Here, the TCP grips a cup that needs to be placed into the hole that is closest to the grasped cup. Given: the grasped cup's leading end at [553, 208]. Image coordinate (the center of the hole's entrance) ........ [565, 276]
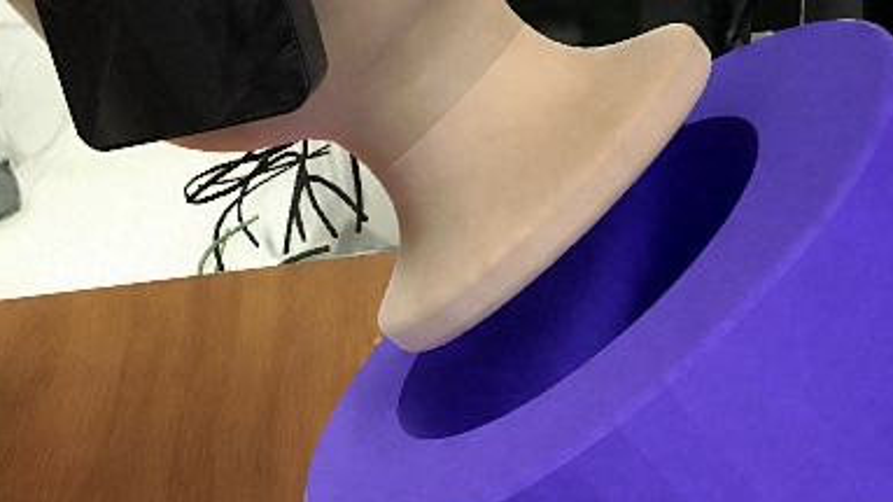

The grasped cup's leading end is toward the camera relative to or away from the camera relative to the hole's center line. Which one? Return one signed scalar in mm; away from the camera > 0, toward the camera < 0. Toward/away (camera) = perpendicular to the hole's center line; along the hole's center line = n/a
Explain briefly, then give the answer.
Leading end at [553, 208], hole at [565, 276]
Gap along the axis ≈ 4.3 mm
Pushed straight in, it lands at [580, 238]
Its miss has a component of 18.3 px away from the camera
Scale that way ≈ 3.09 px/mm
Offset = 18.3 / 3.09 = 5.9 mm
Final answer: +5.9

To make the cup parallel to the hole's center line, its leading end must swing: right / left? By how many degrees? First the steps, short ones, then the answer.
Leading end at [553, 208]
20 mm back along its center line: [413, 65]
If it were straight, that would be at [422, 59]
The difference has a component of 10.4 px left
At about 10.66 px/mm, that's 10.4 / 10.66 = 1.0 mm
Its tail end leans asin(1.0 / 20) = 3° that way, so its leading end points right
Final answer: left, 3 degrees

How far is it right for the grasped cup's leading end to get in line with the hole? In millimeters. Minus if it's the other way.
-3.4

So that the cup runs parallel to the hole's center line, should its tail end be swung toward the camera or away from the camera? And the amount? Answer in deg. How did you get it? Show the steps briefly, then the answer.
Leading end at [553, 208]
20 mm back along its center line: [413, 65]
If it were straight, that would be at [422, 59]
The difference has a component of 3.2 px away from the camera
At about 1.65 px/mm, that's 3.2 / 1.65 = 1.9 mm
Its tail end leans asin(1.9 / 20) = 5° that way, so its leading end points toward the camera
Final answer: toward, 5 degrees

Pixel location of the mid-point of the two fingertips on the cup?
[287, 69]

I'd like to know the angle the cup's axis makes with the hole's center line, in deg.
6 degrees
